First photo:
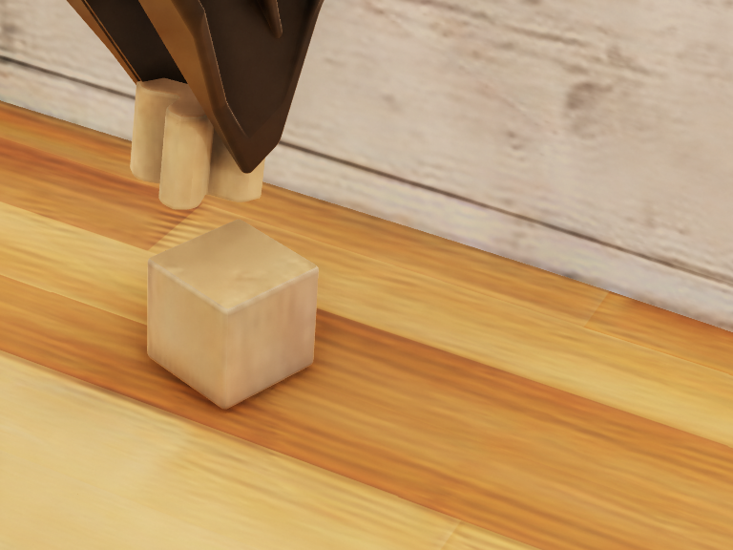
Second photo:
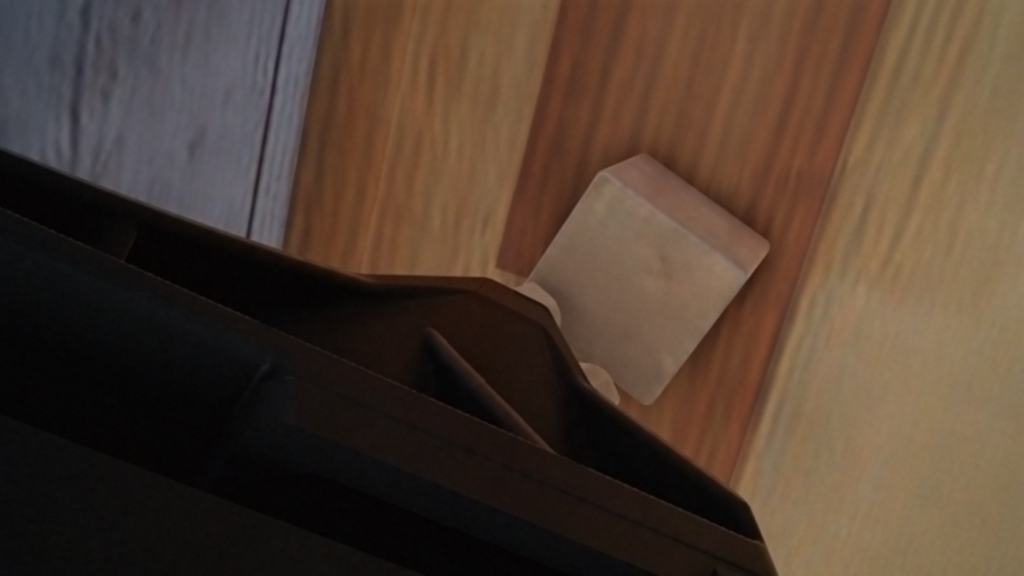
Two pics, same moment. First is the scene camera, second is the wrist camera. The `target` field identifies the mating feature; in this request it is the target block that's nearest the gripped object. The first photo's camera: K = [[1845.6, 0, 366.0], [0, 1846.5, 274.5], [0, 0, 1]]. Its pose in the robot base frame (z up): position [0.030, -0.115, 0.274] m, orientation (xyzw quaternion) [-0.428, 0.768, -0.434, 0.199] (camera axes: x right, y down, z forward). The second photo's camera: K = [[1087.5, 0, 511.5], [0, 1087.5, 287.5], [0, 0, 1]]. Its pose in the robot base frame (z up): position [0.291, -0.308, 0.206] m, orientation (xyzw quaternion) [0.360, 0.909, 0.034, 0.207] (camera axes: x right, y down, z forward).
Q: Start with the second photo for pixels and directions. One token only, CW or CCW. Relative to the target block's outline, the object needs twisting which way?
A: CCW

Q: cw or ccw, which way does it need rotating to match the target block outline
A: ccw

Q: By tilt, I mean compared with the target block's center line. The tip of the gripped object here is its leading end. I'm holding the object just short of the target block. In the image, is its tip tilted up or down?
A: Down

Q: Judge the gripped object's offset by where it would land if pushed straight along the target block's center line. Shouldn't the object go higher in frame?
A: Yes

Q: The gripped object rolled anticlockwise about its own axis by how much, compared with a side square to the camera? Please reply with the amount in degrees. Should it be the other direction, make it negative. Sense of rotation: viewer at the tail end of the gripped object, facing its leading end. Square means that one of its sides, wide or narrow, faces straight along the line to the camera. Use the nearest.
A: 10

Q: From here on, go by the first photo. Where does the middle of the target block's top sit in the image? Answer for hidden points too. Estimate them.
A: [233, 260]

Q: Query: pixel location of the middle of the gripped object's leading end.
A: [194, 184]

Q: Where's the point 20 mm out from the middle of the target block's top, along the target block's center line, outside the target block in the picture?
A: [235, 189]

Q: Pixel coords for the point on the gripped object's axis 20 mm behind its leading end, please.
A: [201, 110]

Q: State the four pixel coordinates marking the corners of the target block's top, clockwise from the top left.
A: [144, 256], [239, 215], [321, 265], [227, 310]

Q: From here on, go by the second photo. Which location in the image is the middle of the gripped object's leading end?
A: [530, 380]

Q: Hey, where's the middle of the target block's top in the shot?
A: [623, 291]

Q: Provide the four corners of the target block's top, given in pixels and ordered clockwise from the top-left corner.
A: [599, 167], [749, 276], [647, 411], [508, 305]

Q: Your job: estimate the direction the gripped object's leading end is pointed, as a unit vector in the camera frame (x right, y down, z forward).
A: [0.45, -0.16, 0.88]

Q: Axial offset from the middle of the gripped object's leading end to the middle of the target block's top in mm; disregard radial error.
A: 11.8 mm

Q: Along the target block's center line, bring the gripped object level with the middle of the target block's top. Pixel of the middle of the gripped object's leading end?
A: [553, 361]

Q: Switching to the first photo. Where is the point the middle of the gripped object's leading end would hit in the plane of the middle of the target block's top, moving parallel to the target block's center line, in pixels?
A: [193, 225]
